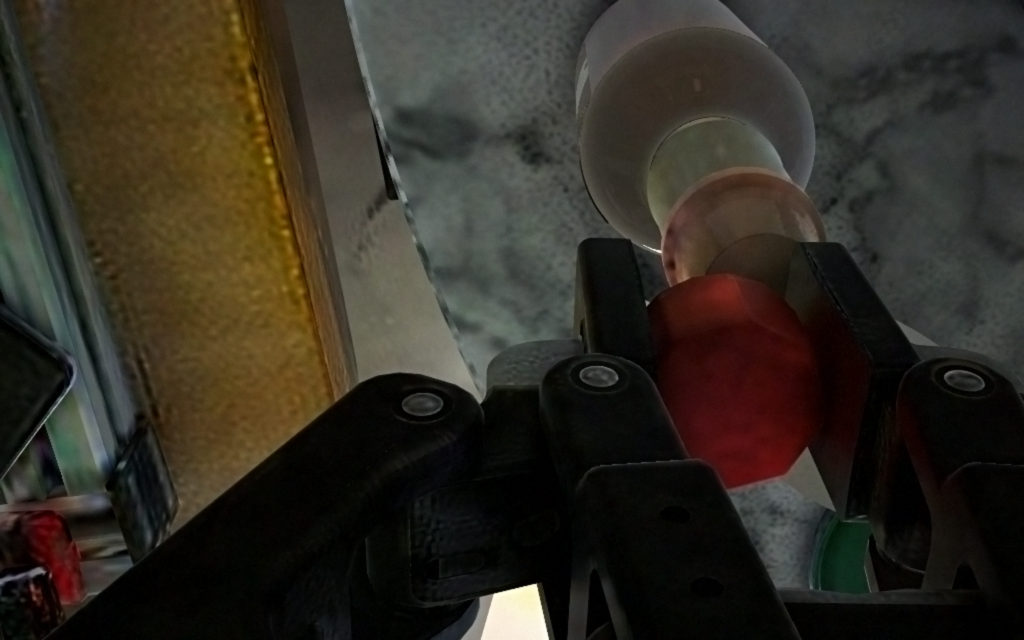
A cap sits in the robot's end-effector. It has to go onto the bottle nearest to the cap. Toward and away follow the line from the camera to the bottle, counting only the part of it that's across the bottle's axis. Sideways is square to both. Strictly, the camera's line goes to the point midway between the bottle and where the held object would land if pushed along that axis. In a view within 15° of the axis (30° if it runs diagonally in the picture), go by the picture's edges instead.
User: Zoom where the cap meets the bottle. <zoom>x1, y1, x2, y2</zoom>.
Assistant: <zoom>560, 160, 960, 560</zoom>
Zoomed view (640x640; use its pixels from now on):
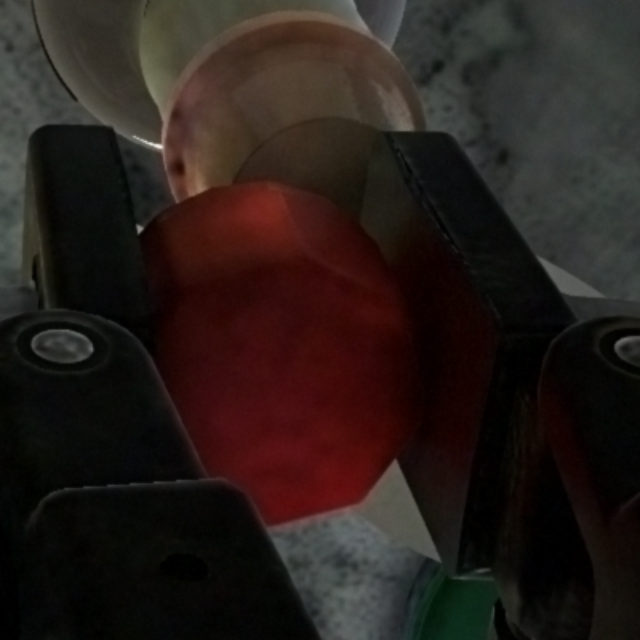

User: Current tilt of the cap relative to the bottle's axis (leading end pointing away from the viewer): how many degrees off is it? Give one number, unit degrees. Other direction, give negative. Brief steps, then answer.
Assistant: Leading end at (243, 313)
10 mm back along its center line: (263, 373)
If it were straight, that would be at (258, 363)
The difference has a component of 11.6 px away from the viewer
At about 11.29 px/mm, that's 11.6 / 11.29 = 1.0 mm
Its back end leans asin(1.0 / 10) = 6° that way, so its leading end points toward the viewer
So: -6
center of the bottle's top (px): (325, 212)
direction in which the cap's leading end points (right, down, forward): [-0.01, -0.46, 0.89]
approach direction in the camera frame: [0.04, -0.37, 0.93]
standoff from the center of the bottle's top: 15.0 mm
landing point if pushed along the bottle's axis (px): (224, 247)
